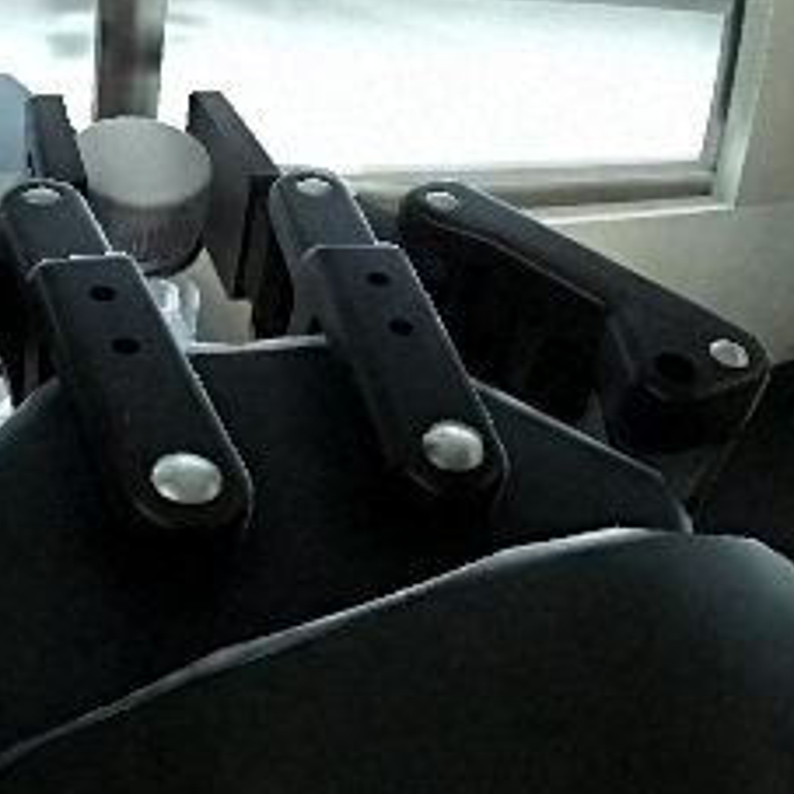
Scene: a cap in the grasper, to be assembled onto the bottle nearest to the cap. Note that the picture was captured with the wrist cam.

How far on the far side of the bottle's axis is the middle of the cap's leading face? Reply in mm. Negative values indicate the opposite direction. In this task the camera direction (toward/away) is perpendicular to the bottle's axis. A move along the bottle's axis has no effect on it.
5
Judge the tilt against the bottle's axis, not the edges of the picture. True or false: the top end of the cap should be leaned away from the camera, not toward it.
True
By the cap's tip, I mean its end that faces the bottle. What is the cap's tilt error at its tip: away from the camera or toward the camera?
The tip is off by 18° away from the camera.
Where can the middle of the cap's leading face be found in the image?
[129, 230]
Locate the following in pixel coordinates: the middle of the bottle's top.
[122, 292]
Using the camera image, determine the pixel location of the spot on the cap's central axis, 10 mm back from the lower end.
[135, 186]
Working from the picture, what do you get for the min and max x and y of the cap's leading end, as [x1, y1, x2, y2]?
[52, 183, 204, 284]
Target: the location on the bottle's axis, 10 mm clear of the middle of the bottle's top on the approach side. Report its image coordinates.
[127, 240]
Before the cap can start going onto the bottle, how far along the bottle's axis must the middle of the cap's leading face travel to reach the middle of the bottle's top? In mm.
10 mm
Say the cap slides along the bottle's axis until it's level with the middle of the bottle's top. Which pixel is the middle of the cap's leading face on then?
[124, 280]
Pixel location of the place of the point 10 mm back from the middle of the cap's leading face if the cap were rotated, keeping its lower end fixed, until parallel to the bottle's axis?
[133, 178]
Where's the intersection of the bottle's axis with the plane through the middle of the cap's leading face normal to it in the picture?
[127, 241]
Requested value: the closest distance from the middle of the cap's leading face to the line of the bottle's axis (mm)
5
